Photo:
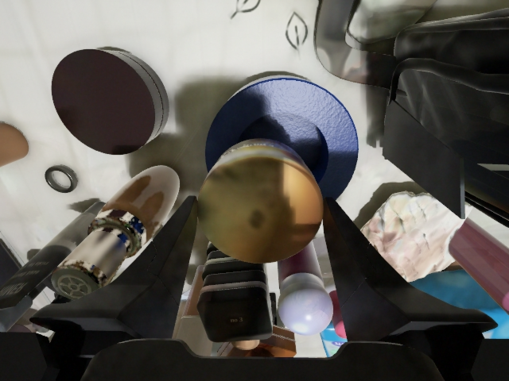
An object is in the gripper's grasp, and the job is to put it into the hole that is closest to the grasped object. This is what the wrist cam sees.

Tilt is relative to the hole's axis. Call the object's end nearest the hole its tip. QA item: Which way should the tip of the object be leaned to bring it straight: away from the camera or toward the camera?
The tip should be leaned 2° toward the camera.
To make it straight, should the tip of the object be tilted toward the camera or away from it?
The tip should be tilted 2° toward the camera.
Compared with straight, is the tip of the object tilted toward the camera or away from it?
The tip is tilted 2° away from the camera.
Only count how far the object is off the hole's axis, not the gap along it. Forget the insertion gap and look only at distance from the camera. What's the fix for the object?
Move it toward the camera.
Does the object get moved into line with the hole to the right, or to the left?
right
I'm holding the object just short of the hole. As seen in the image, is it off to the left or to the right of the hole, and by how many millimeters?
To the left, 16.3 mm
